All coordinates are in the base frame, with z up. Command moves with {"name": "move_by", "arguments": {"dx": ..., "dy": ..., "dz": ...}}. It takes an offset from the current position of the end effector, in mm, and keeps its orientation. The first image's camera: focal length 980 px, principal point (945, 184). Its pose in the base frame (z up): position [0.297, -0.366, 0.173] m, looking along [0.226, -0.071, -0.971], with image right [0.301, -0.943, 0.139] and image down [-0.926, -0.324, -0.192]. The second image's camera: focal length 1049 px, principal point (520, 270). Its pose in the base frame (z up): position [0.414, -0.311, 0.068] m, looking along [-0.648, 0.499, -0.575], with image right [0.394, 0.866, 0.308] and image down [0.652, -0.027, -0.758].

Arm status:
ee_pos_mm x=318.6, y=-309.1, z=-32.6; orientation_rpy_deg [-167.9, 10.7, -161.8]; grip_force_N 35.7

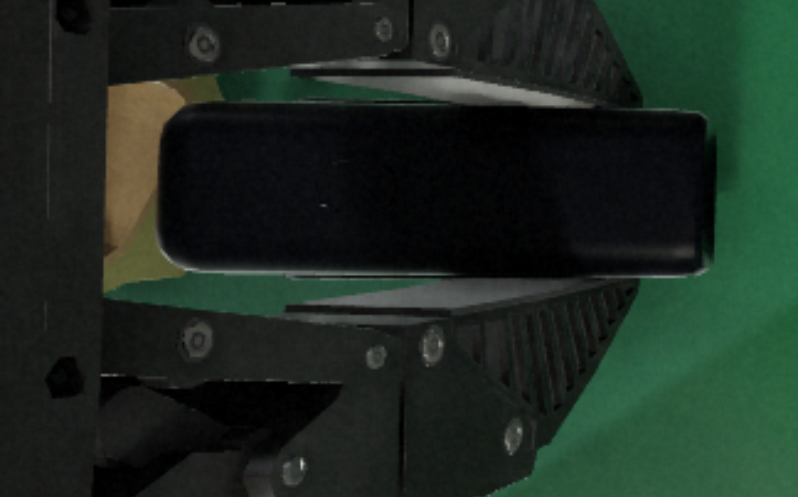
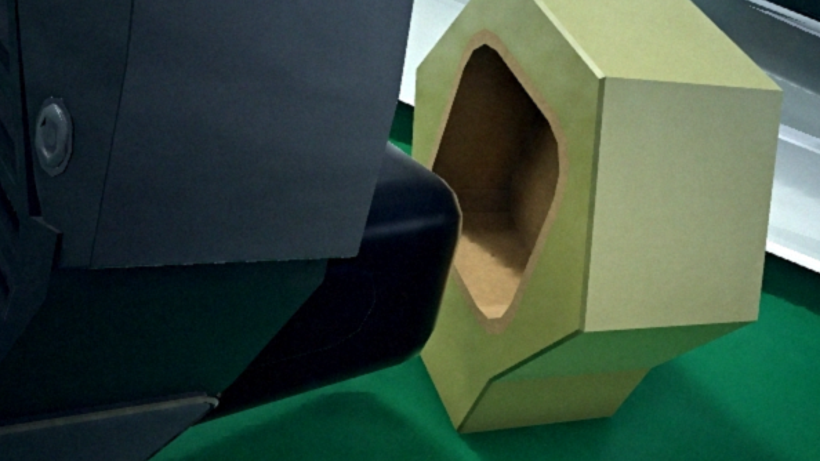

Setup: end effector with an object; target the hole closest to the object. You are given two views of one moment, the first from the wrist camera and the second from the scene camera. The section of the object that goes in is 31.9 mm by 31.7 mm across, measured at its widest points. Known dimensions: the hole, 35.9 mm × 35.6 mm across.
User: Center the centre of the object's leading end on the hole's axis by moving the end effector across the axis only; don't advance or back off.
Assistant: {"name": "move_by", "arguments": {"dx": -1.8, "dy": 0.0, "dz": 9.6}}
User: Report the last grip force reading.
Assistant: 35.7 N
